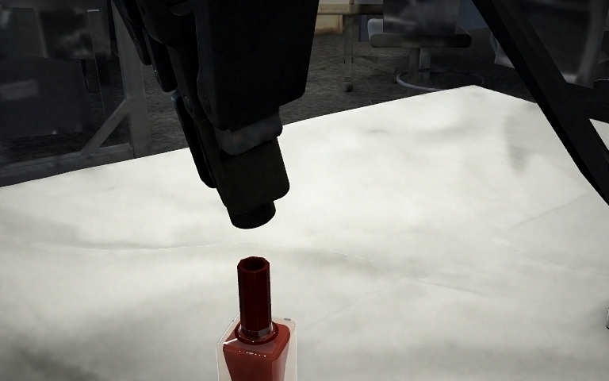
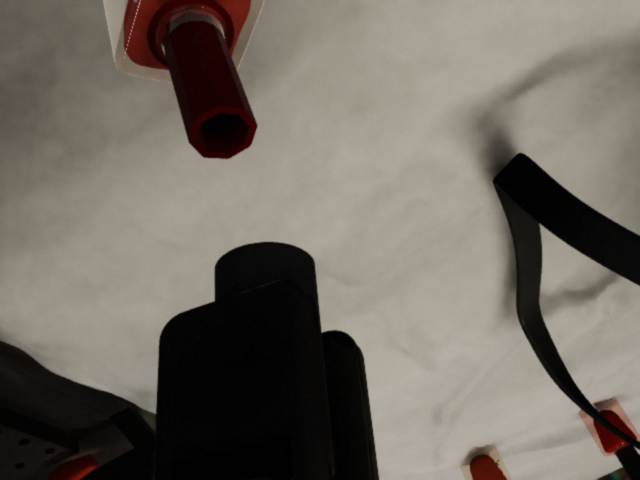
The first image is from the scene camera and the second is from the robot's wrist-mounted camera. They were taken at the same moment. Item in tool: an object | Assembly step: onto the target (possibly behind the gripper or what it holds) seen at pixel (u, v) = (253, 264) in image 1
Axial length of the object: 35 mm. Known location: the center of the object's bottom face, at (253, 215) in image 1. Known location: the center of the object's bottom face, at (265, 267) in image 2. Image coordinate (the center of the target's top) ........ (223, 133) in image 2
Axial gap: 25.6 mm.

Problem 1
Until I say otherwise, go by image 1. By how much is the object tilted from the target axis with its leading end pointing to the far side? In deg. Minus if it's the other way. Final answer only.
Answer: 7
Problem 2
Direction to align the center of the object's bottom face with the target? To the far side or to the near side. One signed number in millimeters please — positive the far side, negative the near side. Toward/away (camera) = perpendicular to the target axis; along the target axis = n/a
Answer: 8.2
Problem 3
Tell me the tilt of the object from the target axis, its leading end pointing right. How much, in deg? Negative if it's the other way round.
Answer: 12
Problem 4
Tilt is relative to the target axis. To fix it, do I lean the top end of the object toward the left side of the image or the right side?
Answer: Right side
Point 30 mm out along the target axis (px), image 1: (249, 195)
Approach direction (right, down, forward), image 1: [0.01, 0.91, 0.42]
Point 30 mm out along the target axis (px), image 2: (264, 258)
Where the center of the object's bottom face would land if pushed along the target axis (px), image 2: (231, 165)
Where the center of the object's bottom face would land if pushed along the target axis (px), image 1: (256, 275)
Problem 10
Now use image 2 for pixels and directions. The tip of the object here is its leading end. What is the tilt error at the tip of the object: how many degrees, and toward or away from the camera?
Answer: 5° toward the camera
